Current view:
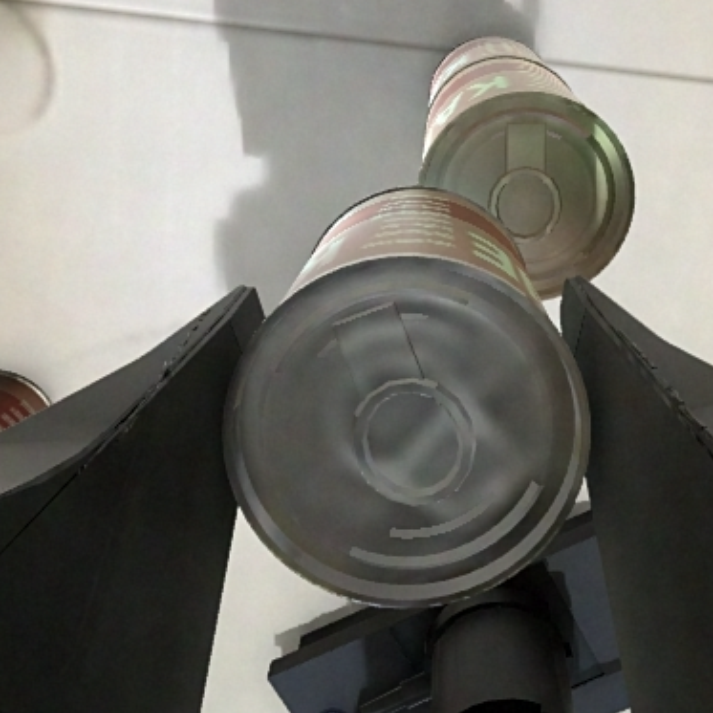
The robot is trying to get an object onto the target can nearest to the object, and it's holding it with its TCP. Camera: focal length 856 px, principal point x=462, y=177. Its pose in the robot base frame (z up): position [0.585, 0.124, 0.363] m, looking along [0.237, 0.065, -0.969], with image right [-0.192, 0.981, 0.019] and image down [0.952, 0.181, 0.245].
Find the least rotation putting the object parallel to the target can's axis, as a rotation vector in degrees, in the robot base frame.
[-1, 8, 0]
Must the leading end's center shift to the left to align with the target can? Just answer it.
no
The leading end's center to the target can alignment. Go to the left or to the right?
right
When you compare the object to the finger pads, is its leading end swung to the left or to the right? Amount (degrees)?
0.0°
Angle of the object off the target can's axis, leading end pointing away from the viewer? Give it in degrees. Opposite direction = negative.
7.4
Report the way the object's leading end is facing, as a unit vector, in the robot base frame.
[0.13, 0.01, -0.99]
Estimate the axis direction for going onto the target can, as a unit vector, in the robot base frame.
[0.00, 0.00, -1.00]
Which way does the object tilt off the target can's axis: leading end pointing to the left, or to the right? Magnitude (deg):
left, 1.4°
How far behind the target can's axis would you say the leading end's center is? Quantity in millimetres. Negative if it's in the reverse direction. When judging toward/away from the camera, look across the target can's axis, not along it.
18
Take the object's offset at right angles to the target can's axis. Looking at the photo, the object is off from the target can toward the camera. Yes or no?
No
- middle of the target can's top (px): x=526, y=200
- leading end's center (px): x=417, y=296
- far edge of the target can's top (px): x=533, y=303
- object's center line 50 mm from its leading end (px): x=410, y=366
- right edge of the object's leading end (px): x=528, y=285
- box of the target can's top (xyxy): [416, 91, 635, 303]
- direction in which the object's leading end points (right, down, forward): [-0.03, -0.12, 0.99]
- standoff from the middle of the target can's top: 10 mm
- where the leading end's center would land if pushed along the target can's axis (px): x=418, y=281
